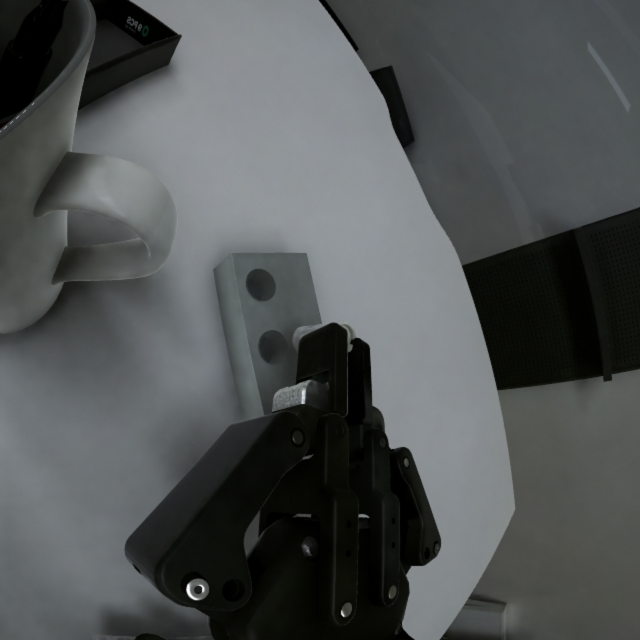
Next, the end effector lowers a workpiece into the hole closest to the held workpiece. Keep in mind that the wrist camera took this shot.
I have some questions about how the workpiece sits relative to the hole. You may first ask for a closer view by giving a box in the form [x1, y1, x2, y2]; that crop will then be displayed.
[230, 300, 330, 400]
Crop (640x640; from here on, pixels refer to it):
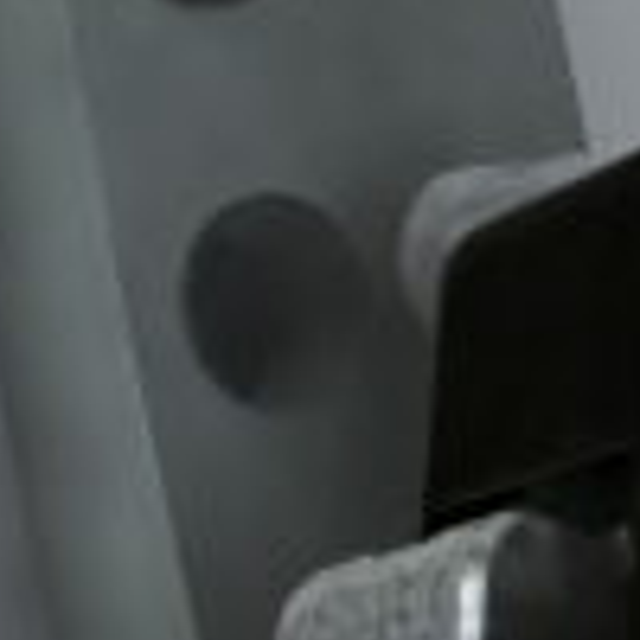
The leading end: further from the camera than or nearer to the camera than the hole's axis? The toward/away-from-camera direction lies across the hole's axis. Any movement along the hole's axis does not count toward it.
Further
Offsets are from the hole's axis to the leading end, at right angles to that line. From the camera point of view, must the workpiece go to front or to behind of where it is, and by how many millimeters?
To front, 4.5 mm
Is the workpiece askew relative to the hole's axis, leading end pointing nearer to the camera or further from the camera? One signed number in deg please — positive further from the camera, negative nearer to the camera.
-2.6
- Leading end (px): (471, 263)
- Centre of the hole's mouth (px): (280, 302)
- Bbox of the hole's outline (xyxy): [181, 192, 374, 414]
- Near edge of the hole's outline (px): (184, 326)
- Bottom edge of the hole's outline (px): (307, 411)
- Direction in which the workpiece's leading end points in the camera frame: [-0.68, 0.11, 0.73]
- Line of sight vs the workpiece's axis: 39.8 degrees
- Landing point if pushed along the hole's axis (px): (326, 299)
